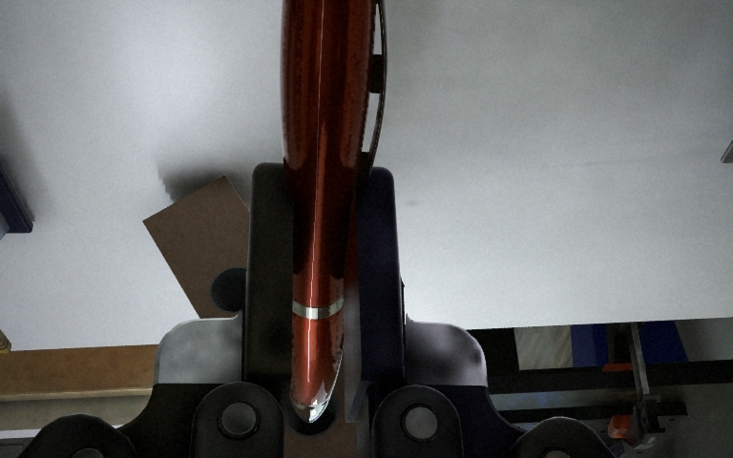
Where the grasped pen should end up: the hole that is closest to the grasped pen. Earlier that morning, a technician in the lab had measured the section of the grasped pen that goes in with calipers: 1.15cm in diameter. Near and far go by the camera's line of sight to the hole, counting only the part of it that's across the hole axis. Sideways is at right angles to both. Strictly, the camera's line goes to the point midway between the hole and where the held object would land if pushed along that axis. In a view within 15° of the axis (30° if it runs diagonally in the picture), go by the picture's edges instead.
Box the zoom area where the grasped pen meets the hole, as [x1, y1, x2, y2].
[250, 288, 420, 458]
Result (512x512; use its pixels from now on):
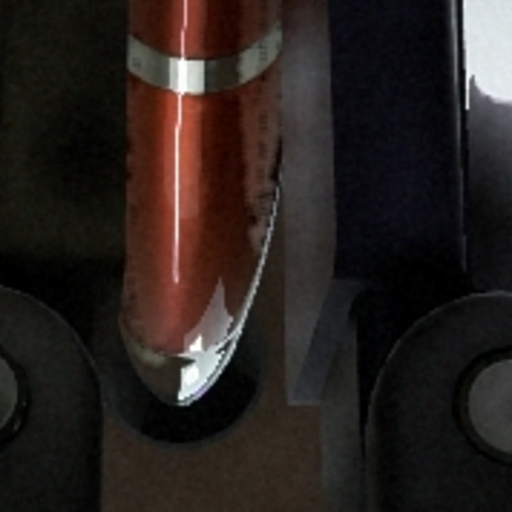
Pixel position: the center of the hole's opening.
(182, 364)
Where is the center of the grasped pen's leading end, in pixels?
(177, 384)
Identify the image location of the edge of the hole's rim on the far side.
(153, 294)
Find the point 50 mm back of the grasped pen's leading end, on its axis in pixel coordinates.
(188, 40)
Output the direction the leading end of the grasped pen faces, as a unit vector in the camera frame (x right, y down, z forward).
[-0.07, 0.61, 0.79]
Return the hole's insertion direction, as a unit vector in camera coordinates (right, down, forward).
[0.07, 0.49, 0.87]
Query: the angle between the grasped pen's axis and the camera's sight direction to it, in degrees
25.3 degrees
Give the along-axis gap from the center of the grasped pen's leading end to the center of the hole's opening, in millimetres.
3.1 mm
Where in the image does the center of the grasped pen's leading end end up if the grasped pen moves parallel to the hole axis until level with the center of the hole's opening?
(182, 396)
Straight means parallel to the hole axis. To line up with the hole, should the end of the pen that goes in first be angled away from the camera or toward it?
away
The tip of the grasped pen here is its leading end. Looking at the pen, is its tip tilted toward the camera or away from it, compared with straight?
toward
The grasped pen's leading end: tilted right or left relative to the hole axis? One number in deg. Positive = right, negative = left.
-10.2
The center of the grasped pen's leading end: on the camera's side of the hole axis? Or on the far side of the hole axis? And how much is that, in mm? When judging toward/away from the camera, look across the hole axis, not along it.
camera's side, 2.4 mm
